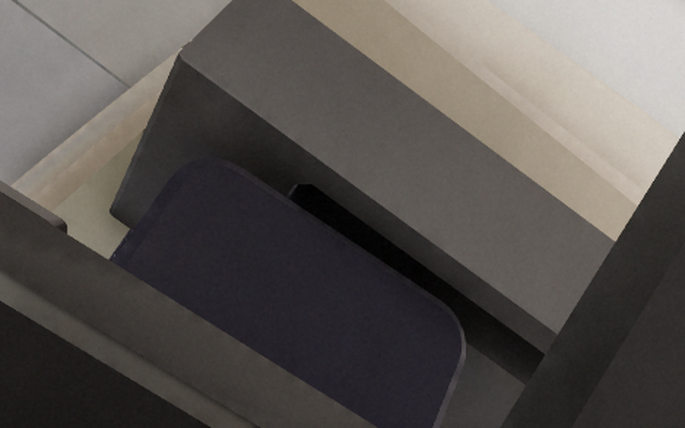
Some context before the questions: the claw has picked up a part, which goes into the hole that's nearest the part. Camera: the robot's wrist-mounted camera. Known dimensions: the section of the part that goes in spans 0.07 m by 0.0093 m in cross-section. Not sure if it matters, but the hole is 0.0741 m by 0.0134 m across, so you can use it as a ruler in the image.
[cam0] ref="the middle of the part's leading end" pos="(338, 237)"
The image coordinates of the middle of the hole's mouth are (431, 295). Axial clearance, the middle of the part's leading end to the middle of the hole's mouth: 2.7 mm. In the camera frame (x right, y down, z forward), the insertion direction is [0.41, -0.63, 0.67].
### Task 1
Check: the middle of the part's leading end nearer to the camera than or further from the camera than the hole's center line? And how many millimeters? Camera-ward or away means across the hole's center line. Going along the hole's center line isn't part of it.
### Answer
Nearer, 6 mm
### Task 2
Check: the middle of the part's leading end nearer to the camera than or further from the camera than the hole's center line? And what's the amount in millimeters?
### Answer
Nearer, 6 mm
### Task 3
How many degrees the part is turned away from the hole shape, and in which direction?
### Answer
4° clockwise
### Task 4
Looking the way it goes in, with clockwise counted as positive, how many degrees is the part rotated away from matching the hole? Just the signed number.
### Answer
+4
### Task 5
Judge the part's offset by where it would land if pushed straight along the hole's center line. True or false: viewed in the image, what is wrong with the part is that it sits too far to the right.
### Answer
False
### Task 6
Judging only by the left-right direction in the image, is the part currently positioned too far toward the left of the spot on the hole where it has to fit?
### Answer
Yes
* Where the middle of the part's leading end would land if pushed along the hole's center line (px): (344, 228)
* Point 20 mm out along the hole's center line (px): (394, 372)
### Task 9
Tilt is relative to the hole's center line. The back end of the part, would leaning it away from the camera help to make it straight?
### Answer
No
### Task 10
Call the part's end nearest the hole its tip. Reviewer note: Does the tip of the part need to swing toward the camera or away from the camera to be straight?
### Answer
The tip needs to swing 10° away from the camera.
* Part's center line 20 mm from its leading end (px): (293, 321)
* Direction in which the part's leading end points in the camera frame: [0.40, -0.74, 0.53]
